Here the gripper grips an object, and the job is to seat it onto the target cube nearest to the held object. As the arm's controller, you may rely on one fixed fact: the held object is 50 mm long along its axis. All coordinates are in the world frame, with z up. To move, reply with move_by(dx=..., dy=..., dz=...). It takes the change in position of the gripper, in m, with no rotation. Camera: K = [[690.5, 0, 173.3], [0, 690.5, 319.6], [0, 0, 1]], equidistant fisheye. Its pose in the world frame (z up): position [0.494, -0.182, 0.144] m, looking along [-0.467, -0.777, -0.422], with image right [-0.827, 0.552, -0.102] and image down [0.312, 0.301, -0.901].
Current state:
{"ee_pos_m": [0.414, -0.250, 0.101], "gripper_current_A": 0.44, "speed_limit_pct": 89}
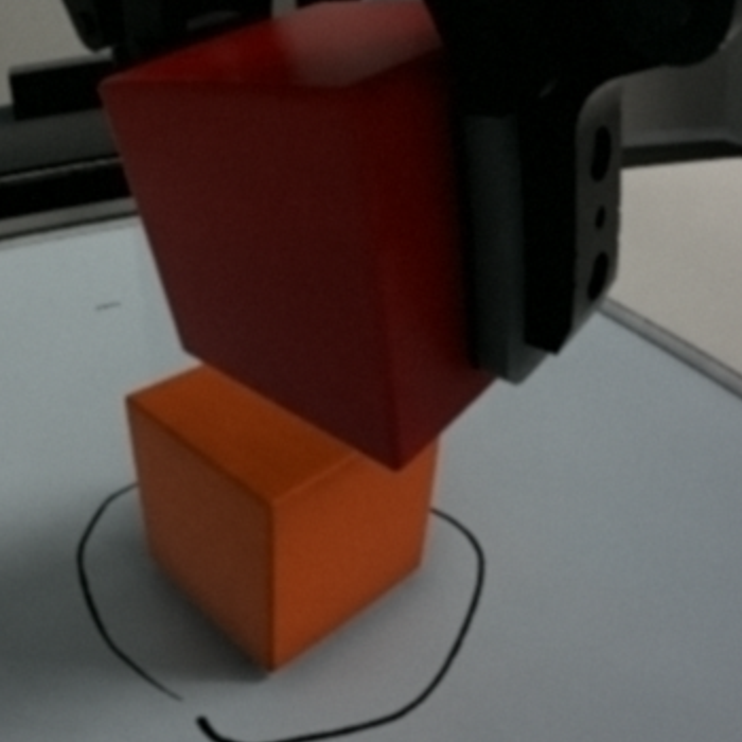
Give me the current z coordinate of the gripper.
0.101
